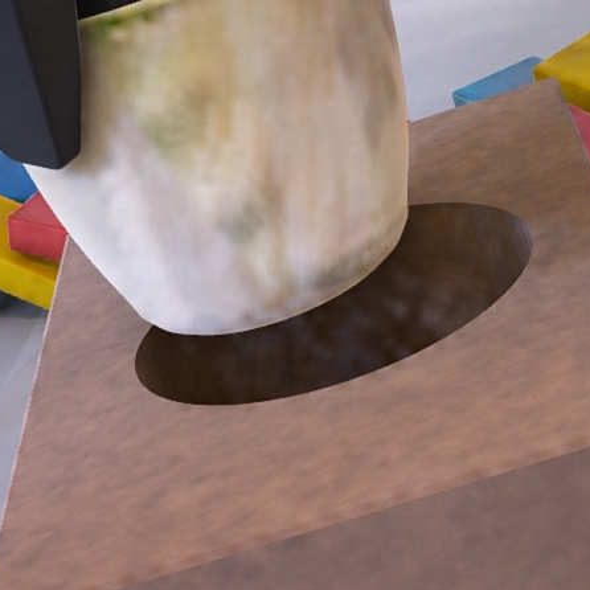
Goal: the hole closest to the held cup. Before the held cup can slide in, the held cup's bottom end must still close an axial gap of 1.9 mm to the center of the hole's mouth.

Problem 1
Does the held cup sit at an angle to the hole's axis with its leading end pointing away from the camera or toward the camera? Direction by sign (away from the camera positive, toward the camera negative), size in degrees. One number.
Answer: -1

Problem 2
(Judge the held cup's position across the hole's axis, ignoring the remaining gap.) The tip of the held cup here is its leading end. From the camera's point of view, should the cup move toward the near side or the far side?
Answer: Toward the near side.

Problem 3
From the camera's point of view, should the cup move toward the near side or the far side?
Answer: Toward the near side.
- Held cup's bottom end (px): (279, 279)
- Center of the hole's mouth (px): (330, 297)
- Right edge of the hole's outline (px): (527, 226)
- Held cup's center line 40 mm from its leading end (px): (181, 21)
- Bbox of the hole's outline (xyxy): [135, 202, 532, 405]
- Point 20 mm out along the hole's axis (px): (284, 169)
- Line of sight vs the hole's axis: 68 degrees
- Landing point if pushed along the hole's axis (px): (283, 291)
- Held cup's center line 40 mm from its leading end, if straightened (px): (184, 20)
